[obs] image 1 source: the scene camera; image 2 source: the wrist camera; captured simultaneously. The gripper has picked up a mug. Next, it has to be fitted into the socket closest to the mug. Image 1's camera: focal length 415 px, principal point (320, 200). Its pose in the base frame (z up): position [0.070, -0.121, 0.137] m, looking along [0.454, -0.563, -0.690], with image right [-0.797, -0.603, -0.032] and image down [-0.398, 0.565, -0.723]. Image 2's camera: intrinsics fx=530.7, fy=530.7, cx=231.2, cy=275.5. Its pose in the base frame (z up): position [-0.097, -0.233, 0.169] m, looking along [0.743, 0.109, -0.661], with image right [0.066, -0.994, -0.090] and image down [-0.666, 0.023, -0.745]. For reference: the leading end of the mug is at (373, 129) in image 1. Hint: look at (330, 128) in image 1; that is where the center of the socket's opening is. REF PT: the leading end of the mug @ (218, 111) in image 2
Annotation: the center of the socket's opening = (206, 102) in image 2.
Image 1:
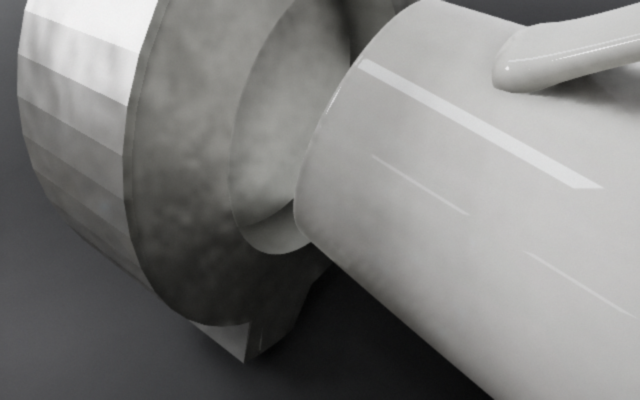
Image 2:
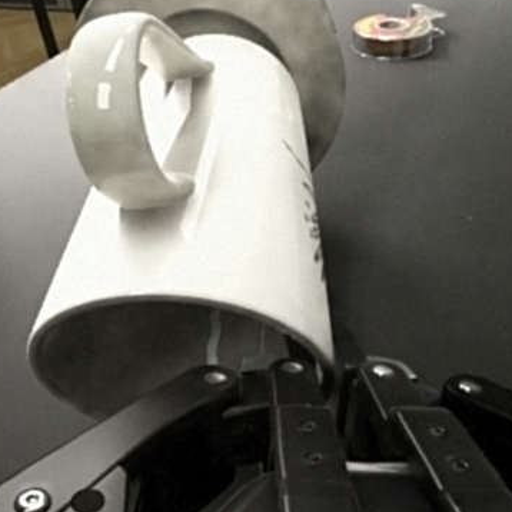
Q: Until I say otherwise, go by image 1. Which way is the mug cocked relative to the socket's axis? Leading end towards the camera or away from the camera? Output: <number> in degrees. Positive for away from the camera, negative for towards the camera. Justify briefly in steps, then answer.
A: If it were straight, the mug would be seen about 66° from end-on
It's seen about 72° from end-on
Its back end leans 72 - 66 = 6° away from the camera, so its leading end points towards the camera
So: -6
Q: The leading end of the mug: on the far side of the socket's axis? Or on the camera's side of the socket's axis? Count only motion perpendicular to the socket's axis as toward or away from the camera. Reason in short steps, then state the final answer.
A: Image 1: leading end at (373, 129), socket at (330, 128)
Image 2: leading end at (218, 111), socket at (206, 102)
Let g be the gap along the axis, d the offset away from image 1's camera, and s the offset downward in image 1
s ≈ -3.8 mm
In image 1 it looks 11.2 mm out along the axis: 0.87 g + 0.49 d + 0.01 s = 11.2
In image 2 it looks 6.1 mm across the axis (right is positive): 0.94 d - 0.35 s = 6.1
Solving: g = 10.1 mm, d = 5.1 mm
So: far side
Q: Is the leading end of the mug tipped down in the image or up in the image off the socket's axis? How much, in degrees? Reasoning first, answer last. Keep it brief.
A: Leading end at (373, 129)
50 mm back along its center line: (550, 231)
If it were straight, that would be at (571, 201)
The difference has a component of 36.0 px down in the image
At about 4.52 px/mm, that's 36.0 / 4.52 = 8.0 mm
Its back end leans asin(8.0 / 50) = 9° that way, so its leading end points up in the image
So: up, 9 degrees
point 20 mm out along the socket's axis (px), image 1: (395, 152)
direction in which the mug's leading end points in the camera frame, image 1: [-0.78, -0.53, 0.33]
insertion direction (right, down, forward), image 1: [-0.81, -0.39, 0.45]
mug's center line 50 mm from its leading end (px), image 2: (207, 192)
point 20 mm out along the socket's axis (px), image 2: (201, 122)
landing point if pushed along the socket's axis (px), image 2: (220, 101)
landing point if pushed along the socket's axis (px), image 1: (343, 118)
